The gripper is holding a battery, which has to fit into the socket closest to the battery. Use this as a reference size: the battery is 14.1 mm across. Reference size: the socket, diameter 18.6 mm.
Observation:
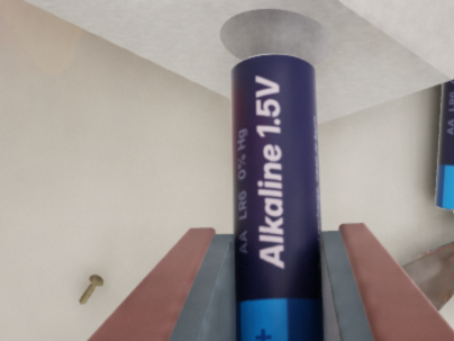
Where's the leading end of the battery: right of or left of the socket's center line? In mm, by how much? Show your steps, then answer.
Leading end at (273, 71), socket at (276, 41)
Gap along the axis ≈ 4.4 mm
Pushed straight in, it lands at (275, 46)
Its miss has a component of 1.0 px left
Scale that way ≈ 6.09 px/mm
Offset = 1.0 / 6.09 = 0.2 mm
=> 0.2 mm left
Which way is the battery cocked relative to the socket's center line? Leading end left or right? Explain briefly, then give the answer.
Leading end at (273, 71)
30 mm back along its center line: (277, 251)
If it were straight, that would be at (256, 248)
The difference has a component of 22.2 px right
At about 6.38 px/mm, that's 22.2 / 6.38 = 3.5 mm
Its tail end leans asin(3.5 / 30) = 7° that way, so its leading end points left
=> Left
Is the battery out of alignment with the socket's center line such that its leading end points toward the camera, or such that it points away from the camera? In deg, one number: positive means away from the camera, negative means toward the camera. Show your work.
If it were straight, the battery would be seen about 62° from end-on
It's seen about 66° from end-on
Its tail end leans 66 - 62 = 4° away from the camera, so its leading end points toward the camera
=> -4
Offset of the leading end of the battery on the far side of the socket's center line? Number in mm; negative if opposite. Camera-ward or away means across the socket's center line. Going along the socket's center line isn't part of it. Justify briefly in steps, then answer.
Leading end at (273, 71), socket at (276, 41)
Gap along the axis ≈ 4.4 mm
Pushed straight in, it lands at (275, 46)
Its miss has a component of 5.3 px away from the camera
Scale that way ≈ 3.16 px/mm
Offset = 5.3 / 3.16 = 1.7 mm
=> 1.7
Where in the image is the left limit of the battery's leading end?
(229, 71)
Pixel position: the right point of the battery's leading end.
(315, 71)
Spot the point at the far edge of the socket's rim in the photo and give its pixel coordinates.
(274, 69)
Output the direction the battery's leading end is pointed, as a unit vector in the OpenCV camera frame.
[-0.03, -0.99, 0.14]
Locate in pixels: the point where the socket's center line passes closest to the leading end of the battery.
(274, 66)
